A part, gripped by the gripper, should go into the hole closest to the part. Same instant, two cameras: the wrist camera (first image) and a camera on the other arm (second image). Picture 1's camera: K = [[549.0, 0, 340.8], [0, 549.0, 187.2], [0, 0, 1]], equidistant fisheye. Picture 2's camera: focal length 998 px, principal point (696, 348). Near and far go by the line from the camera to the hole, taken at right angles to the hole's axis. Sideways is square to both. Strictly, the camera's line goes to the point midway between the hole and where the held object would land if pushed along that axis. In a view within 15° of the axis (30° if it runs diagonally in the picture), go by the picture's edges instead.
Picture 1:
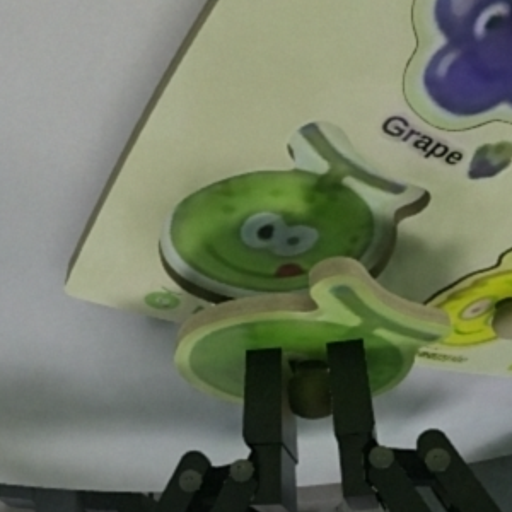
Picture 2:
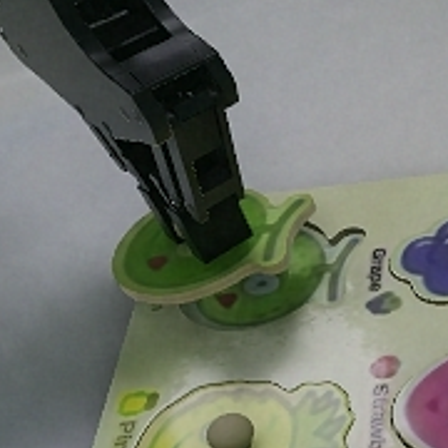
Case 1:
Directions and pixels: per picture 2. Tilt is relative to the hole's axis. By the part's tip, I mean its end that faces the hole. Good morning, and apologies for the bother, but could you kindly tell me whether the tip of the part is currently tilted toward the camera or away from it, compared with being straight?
Toward

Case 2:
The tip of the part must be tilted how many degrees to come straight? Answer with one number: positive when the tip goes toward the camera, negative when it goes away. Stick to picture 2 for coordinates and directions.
-5°

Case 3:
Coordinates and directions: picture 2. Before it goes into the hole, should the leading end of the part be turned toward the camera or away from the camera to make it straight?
away

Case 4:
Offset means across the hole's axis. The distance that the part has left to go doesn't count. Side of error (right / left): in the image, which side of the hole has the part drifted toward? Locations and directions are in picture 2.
Left

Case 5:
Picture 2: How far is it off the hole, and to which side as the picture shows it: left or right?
11.6 mm to the left

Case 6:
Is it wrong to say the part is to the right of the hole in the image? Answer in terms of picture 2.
Yes

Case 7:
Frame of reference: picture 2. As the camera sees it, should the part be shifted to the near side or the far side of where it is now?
the far side

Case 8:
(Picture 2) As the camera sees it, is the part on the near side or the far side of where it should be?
the near side

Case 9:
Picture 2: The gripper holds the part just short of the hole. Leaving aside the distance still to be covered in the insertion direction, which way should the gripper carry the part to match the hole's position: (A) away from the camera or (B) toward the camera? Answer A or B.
A
